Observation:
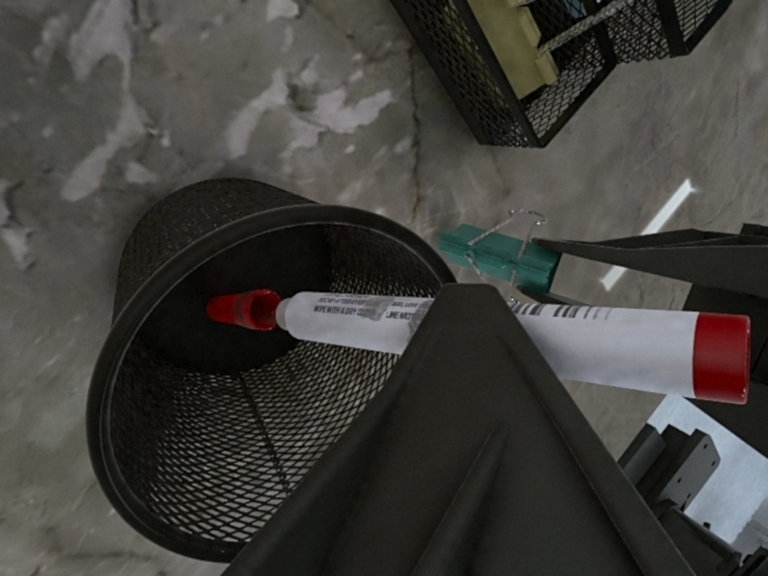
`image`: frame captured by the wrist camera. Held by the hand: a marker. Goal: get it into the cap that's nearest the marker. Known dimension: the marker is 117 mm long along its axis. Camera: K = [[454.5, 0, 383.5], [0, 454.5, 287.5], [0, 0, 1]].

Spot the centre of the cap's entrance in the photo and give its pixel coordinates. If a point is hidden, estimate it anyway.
(266, 310)
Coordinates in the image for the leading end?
(273, 312)
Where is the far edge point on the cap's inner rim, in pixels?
(281, 310)
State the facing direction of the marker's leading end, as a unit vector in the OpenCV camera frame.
[-0.76, -0.02, 0.65]
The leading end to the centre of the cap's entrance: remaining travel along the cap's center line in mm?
12 mm
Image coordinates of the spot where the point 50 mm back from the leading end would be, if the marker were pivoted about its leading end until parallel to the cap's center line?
(392, 316)
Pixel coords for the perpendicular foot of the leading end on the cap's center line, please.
(287, 310)
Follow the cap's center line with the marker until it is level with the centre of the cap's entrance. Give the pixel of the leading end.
(251, 311)
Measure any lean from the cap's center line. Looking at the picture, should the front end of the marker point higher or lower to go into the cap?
lower
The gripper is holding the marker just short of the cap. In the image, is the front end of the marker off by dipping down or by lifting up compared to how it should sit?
up
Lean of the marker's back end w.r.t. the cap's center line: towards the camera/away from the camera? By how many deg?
away, 1.8°
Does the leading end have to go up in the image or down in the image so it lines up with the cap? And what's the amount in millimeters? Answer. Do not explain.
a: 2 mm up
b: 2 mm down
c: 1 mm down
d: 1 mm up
d
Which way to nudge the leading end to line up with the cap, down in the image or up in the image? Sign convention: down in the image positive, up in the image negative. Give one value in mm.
-1
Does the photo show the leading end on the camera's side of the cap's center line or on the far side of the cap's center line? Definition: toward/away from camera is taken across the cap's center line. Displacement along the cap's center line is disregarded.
camera's side
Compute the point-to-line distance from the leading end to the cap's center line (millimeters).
6 mm
